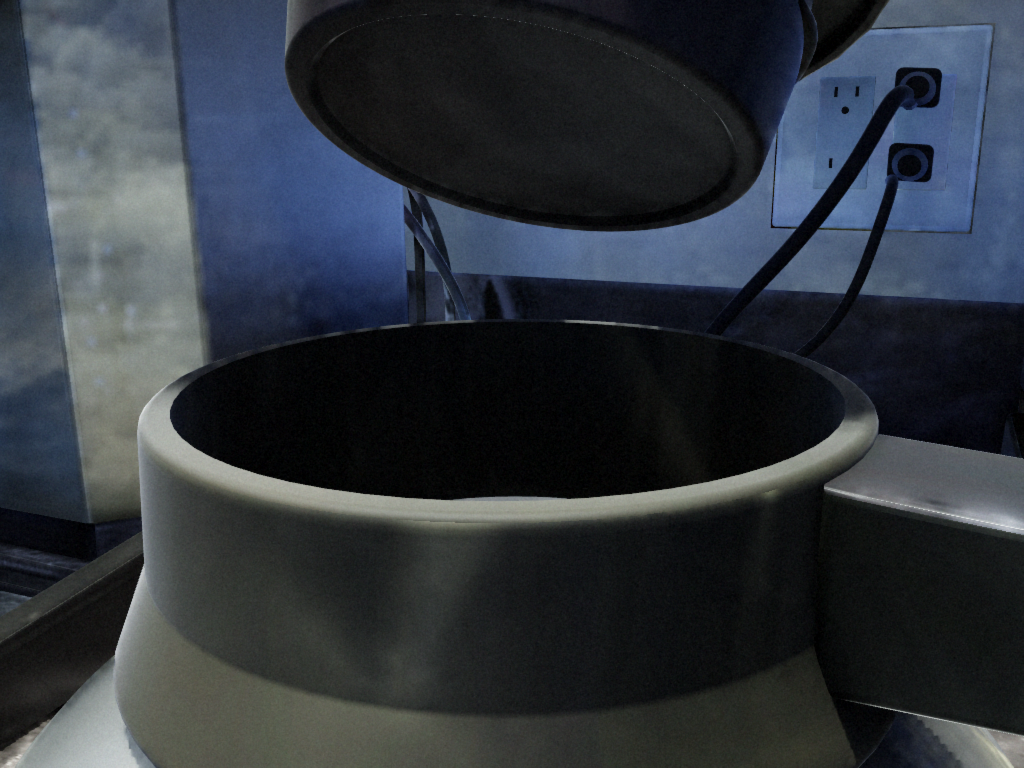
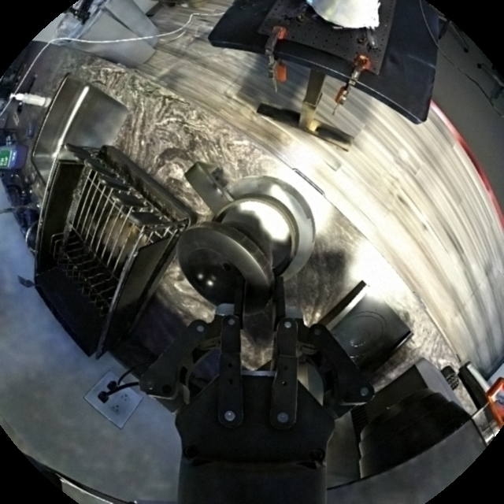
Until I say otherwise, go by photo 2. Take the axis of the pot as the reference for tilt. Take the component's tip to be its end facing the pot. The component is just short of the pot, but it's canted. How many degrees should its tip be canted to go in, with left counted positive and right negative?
+18°
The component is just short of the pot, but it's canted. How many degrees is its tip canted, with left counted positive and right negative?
-18°
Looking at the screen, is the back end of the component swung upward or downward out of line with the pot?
downward
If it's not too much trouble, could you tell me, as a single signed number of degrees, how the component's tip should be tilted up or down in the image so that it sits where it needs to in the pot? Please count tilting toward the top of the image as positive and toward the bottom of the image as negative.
-21°
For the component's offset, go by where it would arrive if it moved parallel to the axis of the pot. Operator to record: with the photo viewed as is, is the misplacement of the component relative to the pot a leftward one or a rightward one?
Leftward
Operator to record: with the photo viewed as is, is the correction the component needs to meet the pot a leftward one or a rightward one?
Rightward
